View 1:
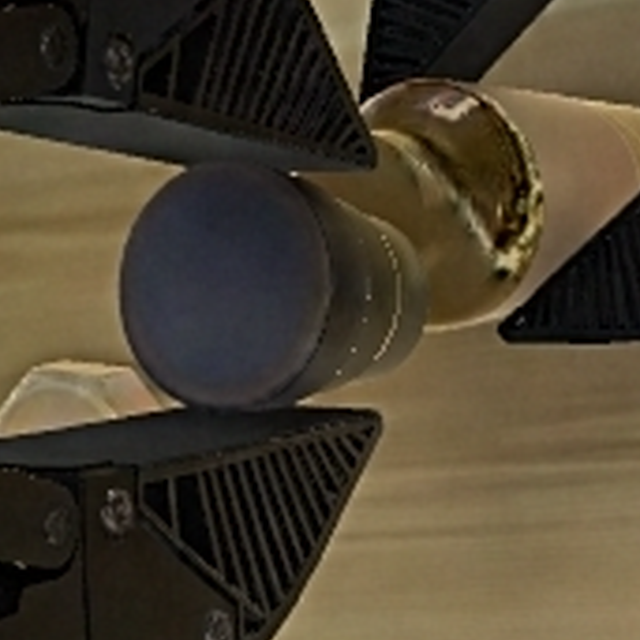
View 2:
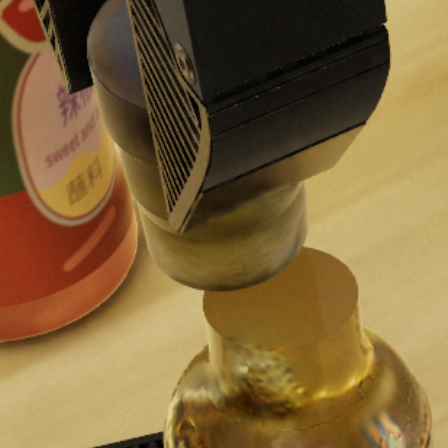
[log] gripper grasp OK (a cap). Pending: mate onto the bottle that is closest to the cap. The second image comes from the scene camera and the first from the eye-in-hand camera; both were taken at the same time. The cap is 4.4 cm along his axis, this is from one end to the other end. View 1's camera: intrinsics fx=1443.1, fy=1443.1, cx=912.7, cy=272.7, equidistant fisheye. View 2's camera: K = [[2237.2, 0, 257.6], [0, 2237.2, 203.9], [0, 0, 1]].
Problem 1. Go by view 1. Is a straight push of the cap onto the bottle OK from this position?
Not yet. Swing the cap's tail end 6° toward the bottom of the picture and 4° further from the camera, pivoting on its leading end. Move the cap 14 mm toward the top of the picture. Then push it straight on.
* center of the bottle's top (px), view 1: (354, 210)
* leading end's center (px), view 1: (353, 299)
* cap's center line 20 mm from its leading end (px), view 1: (299, 295)
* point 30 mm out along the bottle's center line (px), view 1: (260, 216)
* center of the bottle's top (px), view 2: (280, 296)
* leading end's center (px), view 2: (227, 229)
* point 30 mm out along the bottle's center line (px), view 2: (260, 148)
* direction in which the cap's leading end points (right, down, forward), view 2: [0.11, 0.67, 0.73]
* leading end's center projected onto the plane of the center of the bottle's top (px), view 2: (231, 253)
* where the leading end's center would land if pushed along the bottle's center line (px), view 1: (367, 296)
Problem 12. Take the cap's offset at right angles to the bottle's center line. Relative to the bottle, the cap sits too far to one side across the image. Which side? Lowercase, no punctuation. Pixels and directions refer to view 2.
left
